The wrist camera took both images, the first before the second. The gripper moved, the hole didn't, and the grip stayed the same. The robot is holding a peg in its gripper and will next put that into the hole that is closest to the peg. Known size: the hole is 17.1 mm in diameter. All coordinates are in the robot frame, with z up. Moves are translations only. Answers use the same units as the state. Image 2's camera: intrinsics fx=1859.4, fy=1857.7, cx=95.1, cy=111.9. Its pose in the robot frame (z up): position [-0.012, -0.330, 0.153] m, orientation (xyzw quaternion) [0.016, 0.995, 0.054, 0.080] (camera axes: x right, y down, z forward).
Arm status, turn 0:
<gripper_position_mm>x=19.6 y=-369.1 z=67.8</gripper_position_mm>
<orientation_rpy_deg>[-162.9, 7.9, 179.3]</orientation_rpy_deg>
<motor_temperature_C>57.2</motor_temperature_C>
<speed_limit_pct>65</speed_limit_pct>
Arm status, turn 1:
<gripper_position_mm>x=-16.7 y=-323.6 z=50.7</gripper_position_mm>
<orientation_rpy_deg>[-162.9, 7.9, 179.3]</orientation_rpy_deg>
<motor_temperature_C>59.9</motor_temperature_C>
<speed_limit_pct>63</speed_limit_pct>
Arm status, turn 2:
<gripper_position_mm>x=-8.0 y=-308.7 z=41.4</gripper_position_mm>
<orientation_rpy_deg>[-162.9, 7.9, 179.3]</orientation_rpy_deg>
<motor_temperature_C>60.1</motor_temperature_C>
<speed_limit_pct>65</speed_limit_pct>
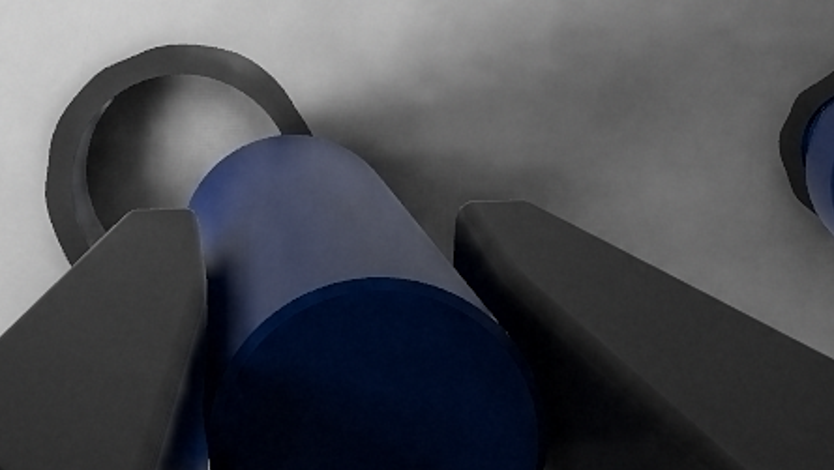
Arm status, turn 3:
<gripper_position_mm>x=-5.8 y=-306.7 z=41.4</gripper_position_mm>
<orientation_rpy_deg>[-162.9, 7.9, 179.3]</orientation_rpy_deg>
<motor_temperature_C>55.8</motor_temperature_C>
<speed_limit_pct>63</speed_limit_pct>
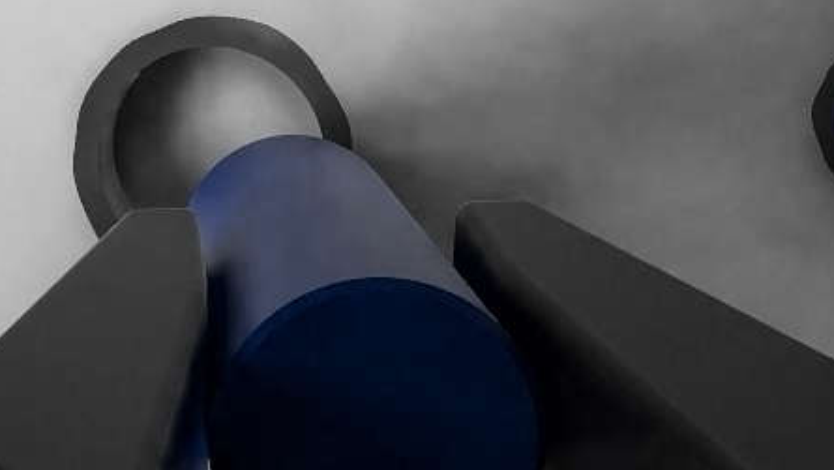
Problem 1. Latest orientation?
[-162.9, 7.9, 179.3]
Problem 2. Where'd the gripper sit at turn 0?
x=19.6 y=-369.1 z=67.8
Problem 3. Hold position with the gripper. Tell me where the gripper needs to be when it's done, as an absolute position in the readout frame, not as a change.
x=-5.8 y=-306.7 z=41.4
